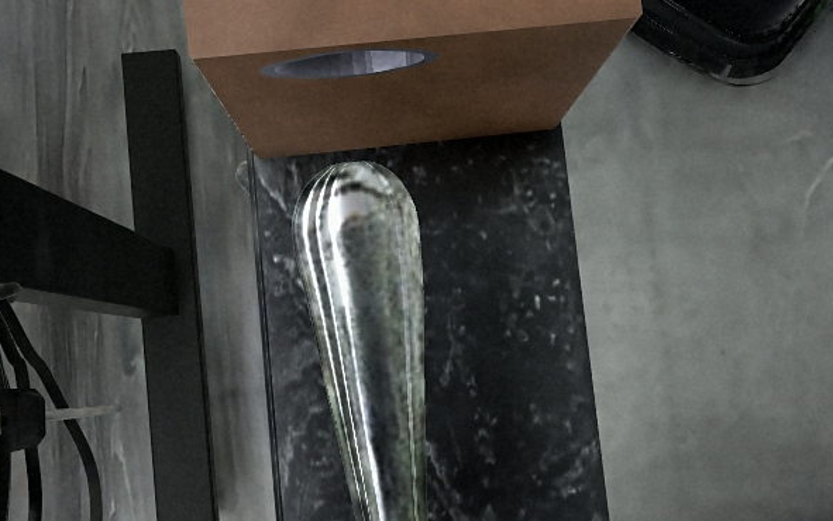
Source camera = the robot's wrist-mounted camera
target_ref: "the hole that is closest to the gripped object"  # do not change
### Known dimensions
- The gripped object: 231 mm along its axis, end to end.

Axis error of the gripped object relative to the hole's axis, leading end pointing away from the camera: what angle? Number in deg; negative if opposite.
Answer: -13.0
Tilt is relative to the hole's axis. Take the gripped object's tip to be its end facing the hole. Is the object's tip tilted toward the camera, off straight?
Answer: Yes.
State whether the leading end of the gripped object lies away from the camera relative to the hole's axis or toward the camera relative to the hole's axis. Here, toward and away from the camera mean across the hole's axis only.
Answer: Toward
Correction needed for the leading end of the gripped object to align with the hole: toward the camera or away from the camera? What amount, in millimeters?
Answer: Away, 8 mm
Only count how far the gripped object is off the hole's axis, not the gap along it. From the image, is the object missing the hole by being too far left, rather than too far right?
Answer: Yes
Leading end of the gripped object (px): [350, 162]
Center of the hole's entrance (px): [350, 64]
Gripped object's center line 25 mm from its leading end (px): [365, 303]
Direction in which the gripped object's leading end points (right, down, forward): [-0.10, -0.98, -0.15]
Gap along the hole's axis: 20 mm
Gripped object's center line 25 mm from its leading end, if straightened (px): [366, 304]
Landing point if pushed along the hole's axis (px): [337, 49]
